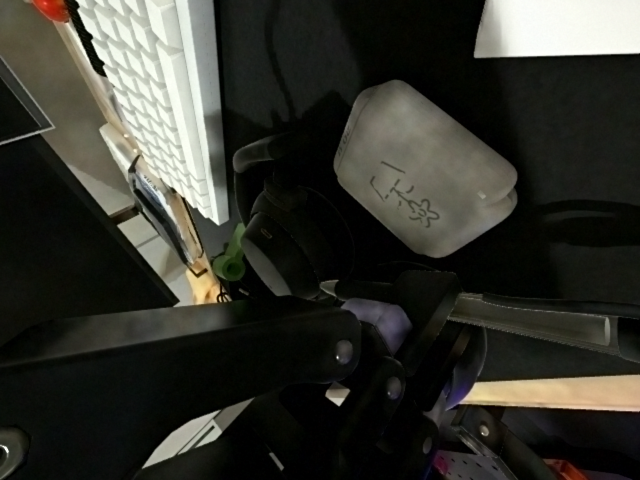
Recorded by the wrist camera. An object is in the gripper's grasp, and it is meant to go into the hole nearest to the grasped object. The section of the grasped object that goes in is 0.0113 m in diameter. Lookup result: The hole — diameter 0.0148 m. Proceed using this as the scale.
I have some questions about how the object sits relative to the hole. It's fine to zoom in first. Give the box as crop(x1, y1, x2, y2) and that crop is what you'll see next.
crop(180, 170, 370, 360)
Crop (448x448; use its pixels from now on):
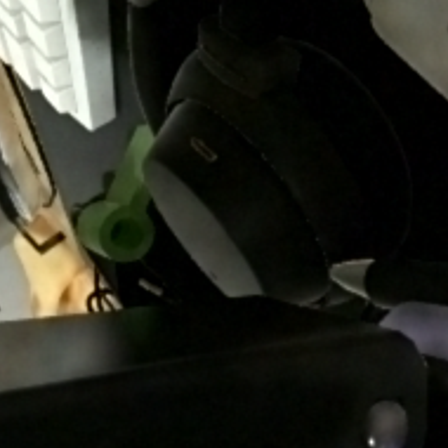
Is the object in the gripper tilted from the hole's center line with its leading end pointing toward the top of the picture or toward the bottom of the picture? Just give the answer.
down
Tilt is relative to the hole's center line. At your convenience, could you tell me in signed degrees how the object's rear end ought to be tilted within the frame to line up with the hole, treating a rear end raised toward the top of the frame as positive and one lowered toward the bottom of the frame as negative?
-2.9°
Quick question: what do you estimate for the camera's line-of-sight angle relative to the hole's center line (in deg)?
18.7
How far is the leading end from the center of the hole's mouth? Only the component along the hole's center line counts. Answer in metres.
Unclear from this far: roughly 0.1360 to 0.1670 m. A closer look would settle it.
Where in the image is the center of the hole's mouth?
(127, 234)
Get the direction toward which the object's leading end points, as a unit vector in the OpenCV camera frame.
[-0.58, 0.04, 0.81]
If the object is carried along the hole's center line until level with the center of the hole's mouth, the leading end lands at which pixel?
(130, 219)
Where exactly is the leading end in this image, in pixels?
(336, 272)
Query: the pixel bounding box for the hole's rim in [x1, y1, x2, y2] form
[110, 217, 144, 251]
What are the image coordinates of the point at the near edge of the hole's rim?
(111, 229)
